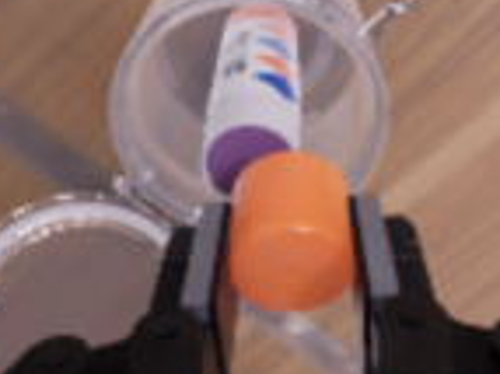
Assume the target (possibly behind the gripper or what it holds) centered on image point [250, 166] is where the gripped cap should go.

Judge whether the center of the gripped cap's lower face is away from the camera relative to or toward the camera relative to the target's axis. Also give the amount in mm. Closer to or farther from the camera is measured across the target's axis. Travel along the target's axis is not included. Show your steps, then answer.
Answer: Leading end at (290, 196), target at (250, 166)
Gap along the axis ≈ 13.9 mm
Pushed straight on, it lands at (290, 167)
Its miss has a component of 0.1 px away from the camera
Scale that way ≈ 3.43 px/mm
Offset = 0.1 / 3.43 = 0.0 mm
Final answer: 0.0 mm

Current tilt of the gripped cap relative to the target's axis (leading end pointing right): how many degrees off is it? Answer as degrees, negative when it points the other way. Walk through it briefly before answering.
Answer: Leading end at (290, 196)
20 mm back along its center line: (292, 257)
If it were straight, that would be at (291, 246)
The difference has a component of 0.8 px right
At about 4.66 px/mm, that's 0.8 / 4.66 = 0.2 mm
Its rear end leans asin(0.2 / 20) = 1° that way, so its leading end points left
Final answer: -1

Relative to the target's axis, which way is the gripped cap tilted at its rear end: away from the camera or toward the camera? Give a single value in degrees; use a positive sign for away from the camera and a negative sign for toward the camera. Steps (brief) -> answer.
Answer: Leading end at (290, 196)
20 mm back along its center line: (292, 257)
If it were straight, that would be at (291, 246)
The difference has a component of 11.5 px away from the camera
At about 3.78 px/mm, that's 11.5 / 3.78 = 3.0 mm
Its rear end leans asin(3.0 / 20) = 9° that way, so its leading end points toward the camera
Final answer: +9

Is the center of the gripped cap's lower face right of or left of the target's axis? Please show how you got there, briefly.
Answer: Leading end at (290, 196), target at (250, 166)
Gap along the axis ≈ 13.9 mm
Pushed straight on, it lands at (290, 167)
Its miss has a component of 40.0 px right
Scale that way ≈ 3.95 px/mm
Offset = 40.0 / 3.95 = 10.1 mm
Final answer: right
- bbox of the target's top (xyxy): [201, 122, 299, 207]
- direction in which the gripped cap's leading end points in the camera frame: [-0.01, -0.62, 0.78]
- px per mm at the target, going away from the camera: 3.4
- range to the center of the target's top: 18.5 cm
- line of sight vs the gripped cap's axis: 41 degrees
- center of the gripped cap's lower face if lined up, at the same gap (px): (248, 195)
